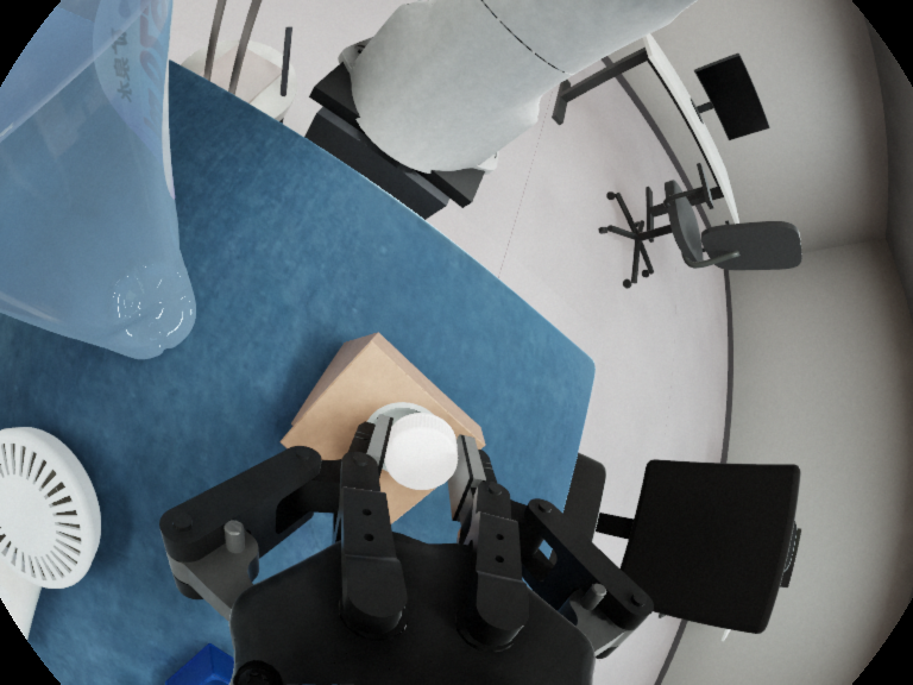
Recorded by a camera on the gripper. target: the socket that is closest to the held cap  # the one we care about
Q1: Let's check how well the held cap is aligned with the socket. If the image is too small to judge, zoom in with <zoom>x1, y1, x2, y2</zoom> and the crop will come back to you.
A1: <zoom>320, 310, 540, 530</zoom>
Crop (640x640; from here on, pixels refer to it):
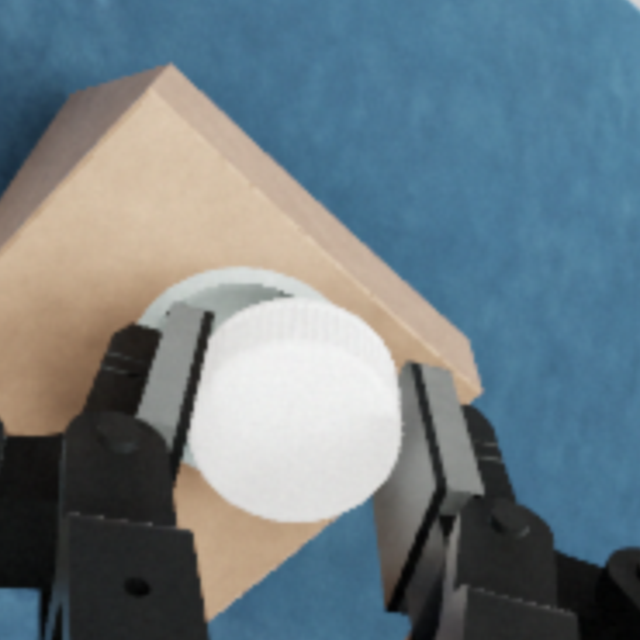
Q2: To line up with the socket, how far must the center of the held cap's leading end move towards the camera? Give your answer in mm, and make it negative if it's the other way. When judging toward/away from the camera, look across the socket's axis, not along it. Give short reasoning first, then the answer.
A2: Leading end at (295, 391), socket at (245, 379)
Gap along the axis ≈ 20.4 mm
Pushed straight in, it lands at (299, 337)
Its miss has a component of 49.3 px nearer to the camera
Scale that way ≈ 5.06 px/mm
Offset = 49.3 / 5.06 = 9.7 mm
=> -9.7
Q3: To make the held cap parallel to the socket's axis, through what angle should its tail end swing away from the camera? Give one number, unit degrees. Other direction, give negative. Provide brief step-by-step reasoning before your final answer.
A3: If it were straight, the held cap would be seen about 28° from end-on
It's seen about 27° from end-on
Its tail end leans 28 - 27 = 1° nearer to the camera, so its leading end points further from the camera
=> +1
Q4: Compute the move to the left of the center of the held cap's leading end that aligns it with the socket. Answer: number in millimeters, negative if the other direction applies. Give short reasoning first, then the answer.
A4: Leading end at (295, 391), socket at (245, 379)
Gap along the axis ≈ 20.4 mm
Pushed straight in, it lands at (299, 337)
Its miss has a component of 48.7 px to the right
Scale that way ≈ 5.7 px/mm
Offset = 48.7 / 5.7 = 8.5 mm
=> +8.5
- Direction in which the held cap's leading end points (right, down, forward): [-0.08, -0.19, 0.98]
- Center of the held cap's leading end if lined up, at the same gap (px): (235, 437)
